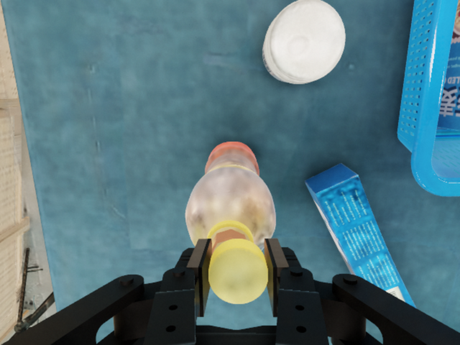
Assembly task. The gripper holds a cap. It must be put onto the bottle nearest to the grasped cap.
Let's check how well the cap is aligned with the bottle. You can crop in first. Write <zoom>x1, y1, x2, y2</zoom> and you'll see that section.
<zoom>170, 190, 290, 310</zoom>
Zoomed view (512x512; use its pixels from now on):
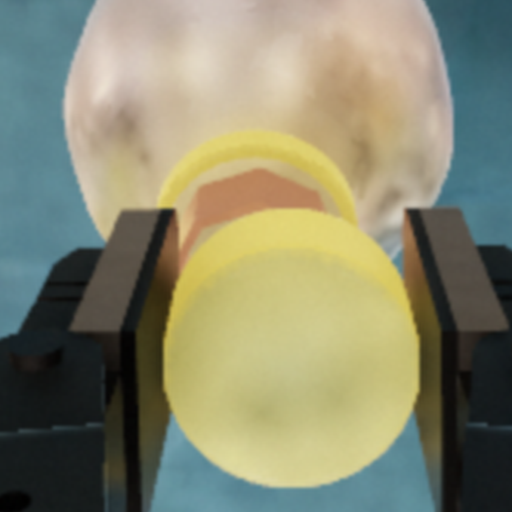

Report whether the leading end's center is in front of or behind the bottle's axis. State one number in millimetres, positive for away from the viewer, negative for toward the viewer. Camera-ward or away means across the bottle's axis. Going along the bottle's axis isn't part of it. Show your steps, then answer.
Leading end at (289, 317), bottle at (254, 280)
Gap along the axis ≈ 15.5 mm
Pushed straight on, it lands at (288, 250)
Its miss has a component of 30.0 px toward the viewer
Scale that way ≈ 6.44 px/mm
Offset = 30.0 / 6.44 = 4.7 mm
Answer: -4.7

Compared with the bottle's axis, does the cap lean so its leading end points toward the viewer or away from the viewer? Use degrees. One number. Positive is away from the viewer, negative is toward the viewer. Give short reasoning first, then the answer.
If it were straight, the cap would be seen about 34° from end-on
It's seen about 26° from end-on
Its tail end leans 34 - 26 = 8° toward the viewer, so its leading end points away from the viewer
Answer: 8
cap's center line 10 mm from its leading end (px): (291, 357)
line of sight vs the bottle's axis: 33°
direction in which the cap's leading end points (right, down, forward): [0.01, -0.13, 0.99]
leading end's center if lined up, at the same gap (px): (252, 349)
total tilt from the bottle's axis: 8°
